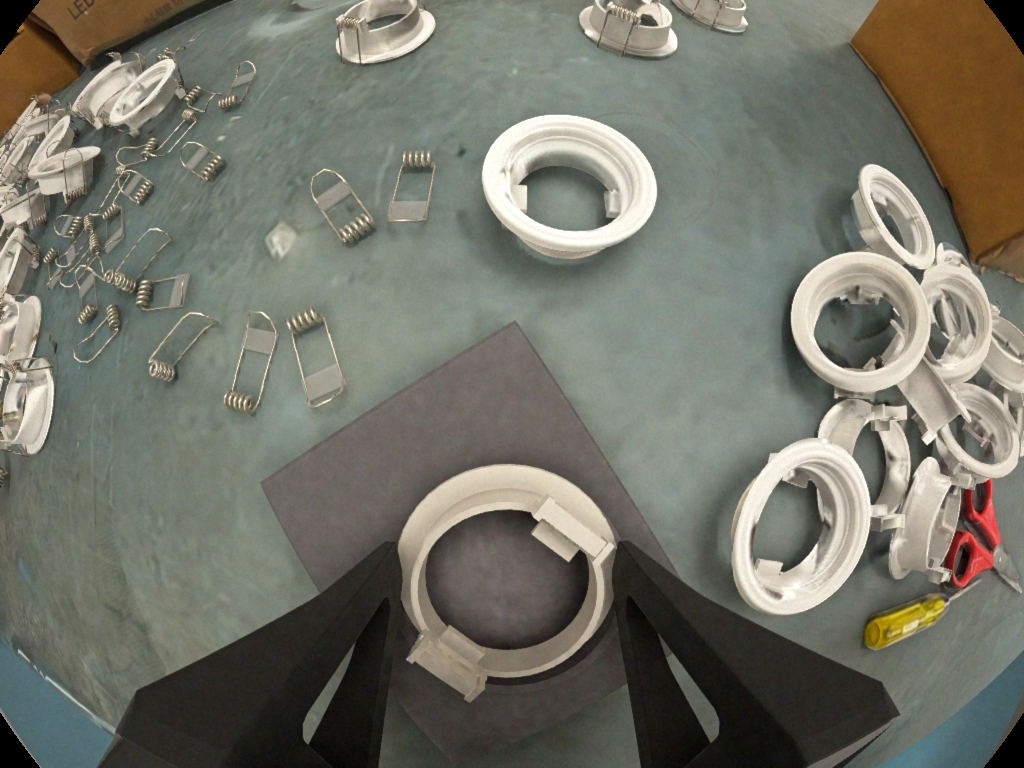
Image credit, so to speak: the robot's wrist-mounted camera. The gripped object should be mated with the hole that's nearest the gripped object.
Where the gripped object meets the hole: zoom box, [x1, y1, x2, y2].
[290, 338, 720, 768]
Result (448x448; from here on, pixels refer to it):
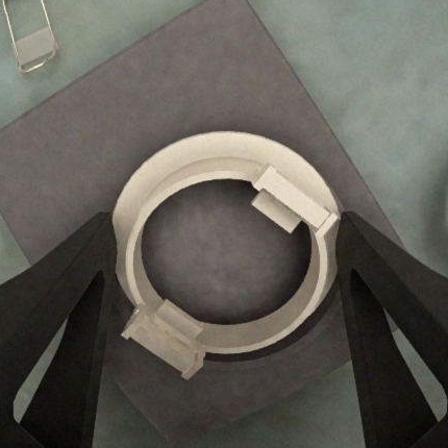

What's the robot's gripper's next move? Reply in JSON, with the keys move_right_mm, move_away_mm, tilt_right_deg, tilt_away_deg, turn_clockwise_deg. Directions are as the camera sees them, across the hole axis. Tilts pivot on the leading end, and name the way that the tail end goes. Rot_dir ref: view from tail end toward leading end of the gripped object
{"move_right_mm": 0.6, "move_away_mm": 6.2, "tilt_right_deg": 0, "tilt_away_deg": -1, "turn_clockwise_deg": 0}
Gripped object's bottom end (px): [226, 246]
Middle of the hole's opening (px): [228, 264]
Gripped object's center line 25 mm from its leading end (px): [226, 280]
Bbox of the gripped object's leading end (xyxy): [110, 131, 341, 345]
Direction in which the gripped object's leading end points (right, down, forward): [-0.01, 0.15, 0.99]
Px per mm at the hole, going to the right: 3.7
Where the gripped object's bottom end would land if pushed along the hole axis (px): [226, 243]
